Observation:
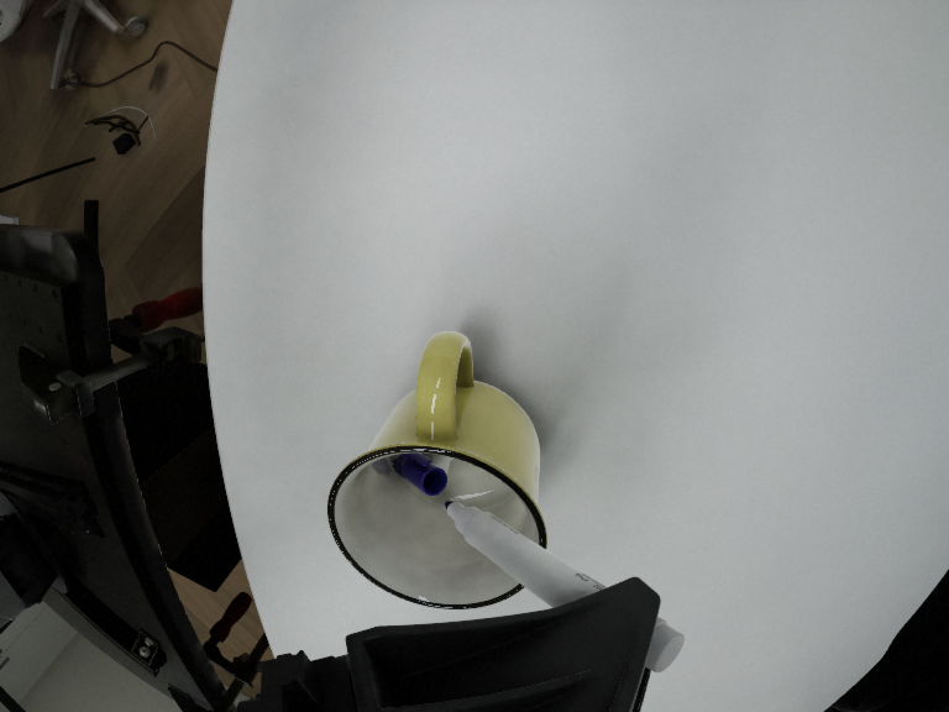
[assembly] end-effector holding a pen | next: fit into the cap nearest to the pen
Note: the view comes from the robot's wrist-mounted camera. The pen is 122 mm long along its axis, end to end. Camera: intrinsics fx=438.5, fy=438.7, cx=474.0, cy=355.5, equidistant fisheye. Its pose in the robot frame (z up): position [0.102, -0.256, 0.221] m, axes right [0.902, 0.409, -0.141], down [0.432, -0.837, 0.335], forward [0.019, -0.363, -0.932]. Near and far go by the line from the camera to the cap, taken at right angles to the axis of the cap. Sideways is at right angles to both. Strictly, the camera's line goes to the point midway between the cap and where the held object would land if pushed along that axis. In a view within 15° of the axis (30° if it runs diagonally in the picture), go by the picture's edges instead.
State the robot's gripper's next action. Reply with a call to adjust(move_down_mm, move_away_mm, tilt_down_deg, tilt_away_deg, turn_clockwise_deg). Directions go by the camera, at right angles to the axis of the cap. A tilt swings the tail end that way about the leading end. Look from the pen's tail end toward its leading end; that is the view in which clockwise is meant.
adjust(-5.1, 6.8, -1, 1, 0)
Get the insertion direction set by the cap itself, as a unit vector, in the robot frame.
[-0.52, -0.45, -0.72]
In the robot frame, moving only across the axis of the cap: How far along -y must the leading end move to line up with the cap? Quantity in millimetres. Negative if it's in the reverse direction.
-0.9
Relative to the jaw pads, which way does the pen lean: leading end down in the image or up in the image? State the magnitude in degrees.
0°
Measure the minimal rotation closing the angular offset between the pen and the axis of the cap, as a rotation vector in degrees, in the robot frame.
[-1, 2, 0]
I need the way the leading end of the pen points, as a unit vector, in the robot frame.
[-0.50, -0.44, -0.74]
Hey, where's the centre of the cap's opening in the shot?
x=434, y=482
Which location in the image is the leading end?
x=446, y=502
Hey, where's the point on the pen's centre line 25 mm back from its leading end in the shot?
x=475, y=524
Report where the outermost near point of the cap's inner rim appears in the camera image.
x=425, y=475
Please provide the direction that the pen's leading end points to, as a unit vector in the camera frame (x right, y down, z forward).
[-0.53, -0.09, 0.85]
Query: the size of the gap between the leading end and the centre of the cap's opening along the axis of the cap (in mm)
26.5
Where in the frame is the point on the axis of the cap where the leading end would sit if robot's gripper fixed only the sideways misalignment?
x=461, y=500
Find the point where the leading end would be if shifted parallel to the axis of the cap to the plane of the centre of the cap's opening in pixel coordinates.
x=419, y=483
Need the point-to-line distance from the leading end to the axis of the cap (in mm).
8.5
